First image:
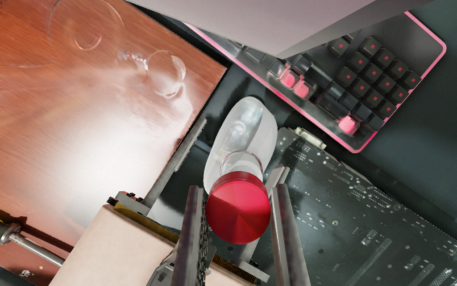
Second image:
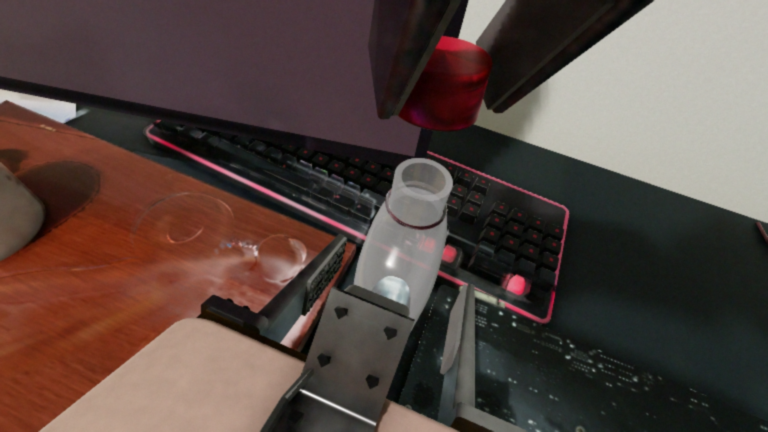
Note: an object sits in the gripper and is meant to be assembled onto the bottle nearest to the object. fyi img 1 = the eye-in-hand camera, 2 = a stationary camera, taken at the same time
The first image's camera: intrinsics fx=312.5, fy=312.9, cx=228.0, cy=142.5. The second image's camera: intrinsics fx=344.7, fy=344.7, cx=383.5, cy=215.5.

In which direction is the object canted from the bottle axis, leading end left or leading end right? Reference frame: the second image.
Right
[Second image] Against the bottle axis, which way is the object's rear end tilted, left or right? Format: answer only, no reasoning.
Left
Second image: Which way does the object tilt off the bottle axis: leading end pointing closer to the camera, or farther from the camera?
Closer
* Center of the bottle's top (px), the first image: (242, 179)
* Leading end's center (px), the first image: (238, 200)
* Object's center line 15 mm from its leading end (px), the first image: (238, 211)
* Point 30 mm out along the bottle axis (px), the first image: (244, 198)
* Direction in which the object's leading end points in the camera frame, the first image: [0.04, -0.13, 0.99]
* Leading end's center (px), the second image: (435, 106)
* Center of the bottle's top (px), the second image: (423, 178)
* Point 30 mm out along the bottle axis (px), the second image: (440, 119)
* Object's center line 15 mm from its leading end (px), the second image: (443, 62)
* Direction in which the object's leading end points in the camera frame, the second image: [-0.07, 0.67, 0.74]
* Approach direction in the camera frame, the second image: [-0.11, 0.61, 0.78]
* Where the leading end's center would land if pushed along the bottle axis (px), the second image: (416, 177)
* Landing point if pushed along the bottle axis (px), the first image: (237, 178)
